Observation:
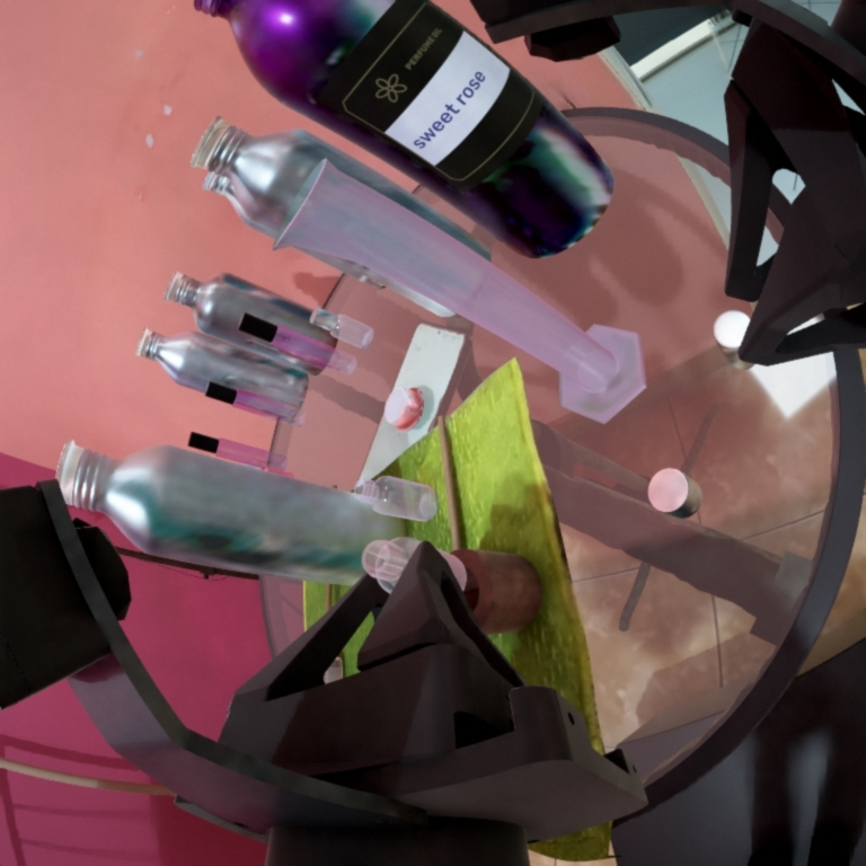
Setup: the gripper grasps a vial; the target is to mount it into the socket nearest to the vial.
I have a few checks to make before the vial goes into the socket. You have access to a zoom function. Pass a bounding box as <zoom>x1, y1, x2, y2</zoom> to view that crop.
<zoom>250, 490, 490, 730</zoom>
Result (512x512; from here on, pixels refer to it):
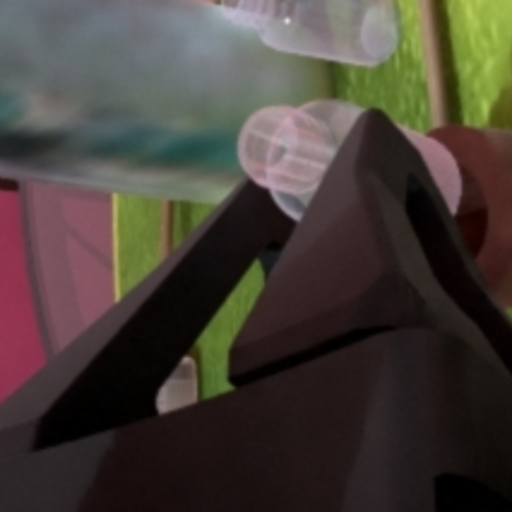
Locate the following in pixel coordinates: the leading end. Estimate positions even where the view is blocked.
(414, 191)
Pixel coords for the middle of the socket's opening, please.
(445, 219)
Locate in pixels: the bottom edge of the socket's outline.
(442, 276)
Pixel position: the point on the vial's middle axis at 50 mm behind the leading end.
(273, 145)
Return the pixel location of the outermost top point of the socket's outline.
(447, 161)
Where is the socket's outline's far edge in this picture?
(406, 217)
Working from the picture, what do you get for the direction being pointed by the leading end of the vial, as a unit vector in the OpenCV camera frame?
[0.48, 0.43, 0.76]
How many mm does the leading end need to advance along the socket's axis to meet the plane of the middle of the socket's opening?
7 mm
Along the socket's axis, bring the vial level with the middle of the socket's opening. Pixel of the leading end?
(437, 193)
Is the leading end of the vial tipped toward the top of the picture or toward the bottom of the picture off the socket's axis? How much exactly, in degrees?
down, 6°
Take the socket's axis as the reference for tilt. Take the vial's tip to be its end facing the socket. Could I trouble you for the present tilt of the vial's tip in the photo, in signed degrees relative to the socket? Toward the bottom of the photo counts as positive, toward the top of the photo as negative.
+6°
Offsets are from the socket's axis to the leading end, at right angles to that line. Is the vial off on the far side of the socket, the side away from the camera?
Yes
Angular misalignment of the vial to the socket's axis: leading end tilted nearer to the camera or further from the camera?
further
